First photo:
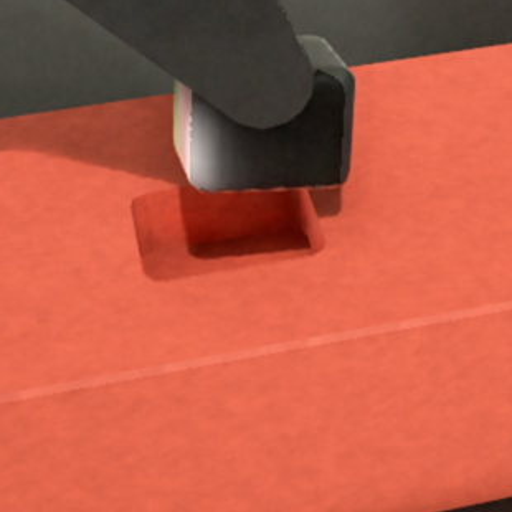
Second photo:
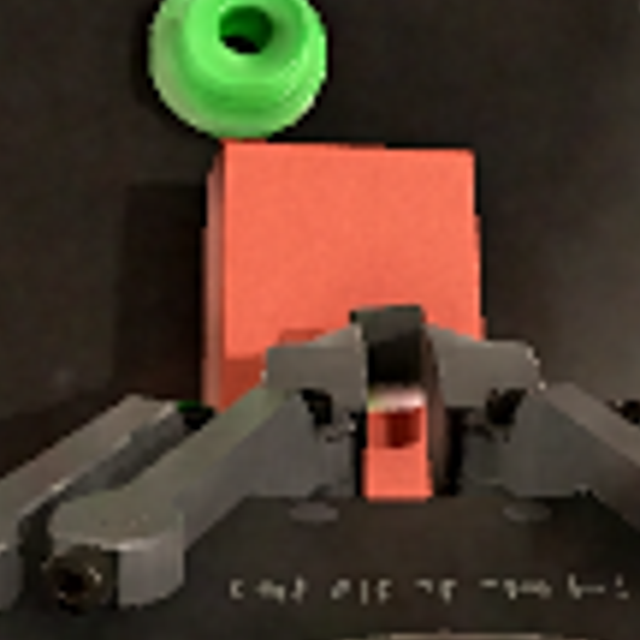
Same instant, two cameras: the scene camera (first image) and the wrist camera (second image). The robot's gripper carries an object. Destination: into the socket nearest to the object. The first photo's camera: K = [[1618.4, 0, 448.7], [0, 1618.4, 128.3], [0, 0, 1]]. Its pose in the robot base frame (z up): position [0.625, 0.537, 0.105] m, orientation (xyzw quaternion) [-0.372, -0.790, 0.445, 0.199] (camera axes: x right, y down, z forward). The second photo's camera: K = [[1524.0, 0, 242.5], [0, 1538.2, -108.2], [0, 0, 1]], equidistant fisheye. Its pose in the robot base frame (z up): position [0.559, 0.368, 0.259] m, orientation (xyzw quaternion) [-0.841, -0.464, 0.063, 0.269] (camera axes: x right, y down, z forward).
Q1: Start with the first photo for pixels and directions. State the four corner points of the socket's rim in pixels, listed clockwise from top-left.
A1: (128, 195), (299, 168), (329, 252), (145, 284)
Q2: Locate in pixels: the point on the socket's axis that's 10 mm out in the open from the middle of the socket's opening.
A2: (216, 128)
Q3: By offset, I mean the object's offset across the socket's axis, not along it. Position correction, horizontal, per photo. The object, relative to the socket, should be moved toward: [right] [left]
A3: Left
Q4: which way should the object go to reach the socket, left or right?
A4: left
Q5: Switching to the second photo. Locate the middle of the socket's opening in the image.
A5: (376, 398)
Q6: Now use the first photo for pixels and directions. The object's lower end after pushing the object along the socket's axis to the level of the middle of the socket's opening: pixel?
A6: (264, 220)
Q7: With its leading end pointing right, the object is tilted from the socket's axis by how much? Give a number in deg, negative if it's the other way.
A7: -7
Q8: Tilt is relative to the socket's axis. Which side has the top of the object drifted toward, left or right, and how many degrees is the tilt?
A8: Right, 7°
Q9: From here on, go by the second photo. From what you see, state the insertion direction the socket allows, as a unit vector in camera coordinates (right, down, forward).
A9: [-0.14, 0.51, 0.85]
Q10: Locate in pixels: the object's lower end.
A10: (387, 370)
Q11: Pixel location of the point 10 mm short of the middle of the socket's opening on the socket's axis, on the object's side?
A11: (390, 384)
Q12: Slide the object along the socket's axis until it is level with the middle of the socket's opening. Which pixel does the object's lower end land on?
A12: (379, 378)
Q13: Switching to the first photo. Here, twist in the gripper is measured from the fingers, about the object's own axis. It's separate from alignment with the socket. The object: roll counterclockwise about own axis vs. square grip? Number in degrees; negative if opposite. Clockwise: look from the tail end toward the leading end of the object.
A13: 5
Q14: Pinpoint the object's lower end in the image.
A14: (260, 171)
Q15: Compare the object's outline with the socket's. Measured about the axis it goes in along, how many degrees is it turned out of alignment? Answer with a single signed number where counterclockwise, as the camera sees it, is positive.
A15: +2 degrees
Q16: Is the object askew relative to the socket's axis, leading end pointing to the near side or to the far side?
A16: Near side
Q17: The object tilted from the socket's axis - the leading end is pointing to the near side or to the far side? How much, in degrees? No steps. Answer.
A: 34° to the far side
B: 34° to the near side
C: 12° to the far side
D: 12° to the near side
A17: D
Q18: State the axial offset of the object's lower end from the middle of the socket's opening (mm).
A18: 5.3 mm
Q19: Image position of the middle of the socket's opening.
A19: (226, 223)
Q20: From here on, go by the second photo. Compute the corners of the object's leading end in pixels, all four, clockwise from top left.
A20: (346, 333), (420, 328), (428, 408), (352, 414)
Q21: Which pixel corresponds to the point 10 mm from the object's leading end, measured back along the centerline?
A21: (389, 346)
